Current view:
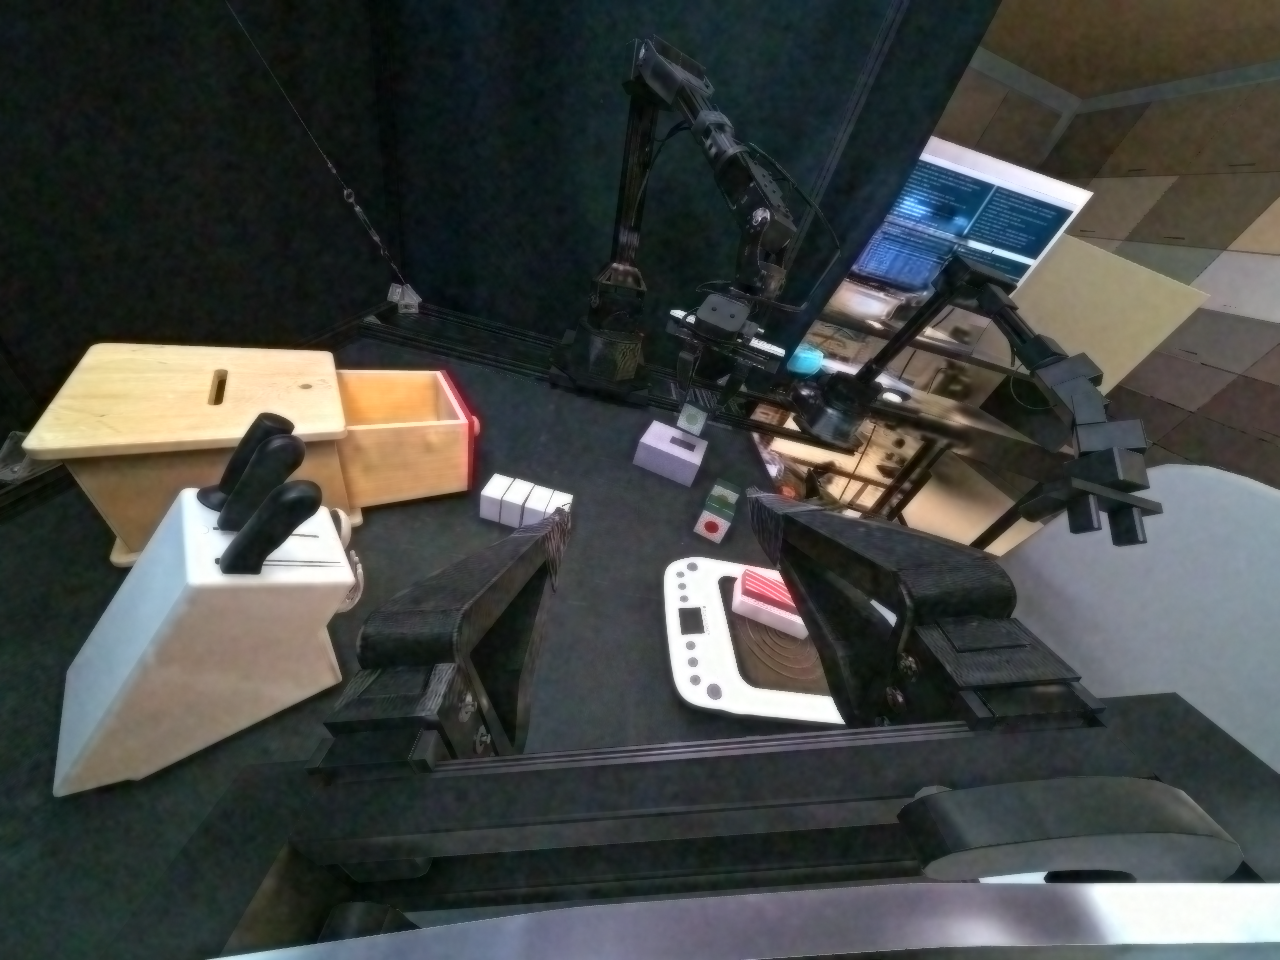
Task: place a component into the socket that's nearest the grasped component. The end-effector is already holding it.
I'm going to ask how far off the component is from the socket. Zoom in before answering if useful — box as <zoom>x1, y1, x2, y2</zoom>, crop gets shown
<zoom>620, 400, 720, 500</zoom>
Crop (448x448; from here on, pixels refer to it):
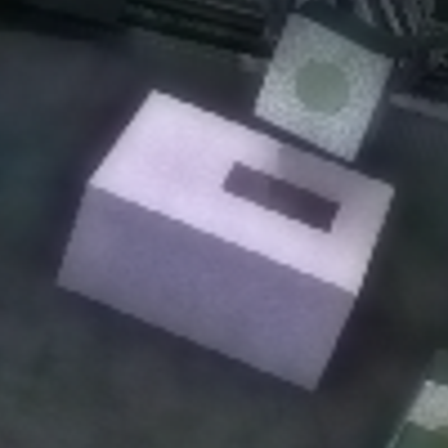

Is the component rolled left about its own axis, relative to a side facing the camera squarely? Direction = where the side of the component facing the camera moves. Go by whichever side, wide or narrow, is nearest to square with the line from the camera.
yes

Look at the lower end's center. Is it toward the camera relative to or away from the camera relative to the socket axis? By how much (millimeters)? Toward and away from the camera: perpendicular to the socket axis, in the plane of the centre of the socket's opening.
Unclear from this view: probably between 7 mm toward and 7 mm away. I'd look again from closer, or from another side.

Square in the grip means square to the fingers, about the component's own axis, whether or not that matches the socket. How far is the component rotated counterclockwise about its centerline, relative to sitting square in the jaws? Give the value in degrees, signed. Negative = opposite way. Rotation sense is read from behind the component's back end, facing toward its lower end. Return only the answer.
-3.9

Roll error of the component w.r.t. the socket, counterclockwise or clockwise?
clockwise

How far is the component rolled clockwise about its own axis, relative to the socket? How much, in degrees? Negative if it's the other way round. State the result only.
8.9

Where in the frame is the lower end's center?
(312, 130)

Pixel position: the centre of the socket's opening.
(280, 196)

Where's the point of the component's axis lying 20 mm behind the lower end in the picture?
(333, 76)

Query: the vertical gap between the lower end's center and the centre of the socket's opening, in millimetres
29 mm

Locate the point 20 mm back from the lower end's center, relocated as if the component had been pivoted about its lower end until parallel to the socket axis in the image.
(333, 77)

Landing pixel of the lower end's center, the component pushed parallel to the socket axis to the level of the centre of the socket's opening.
(282, 202)
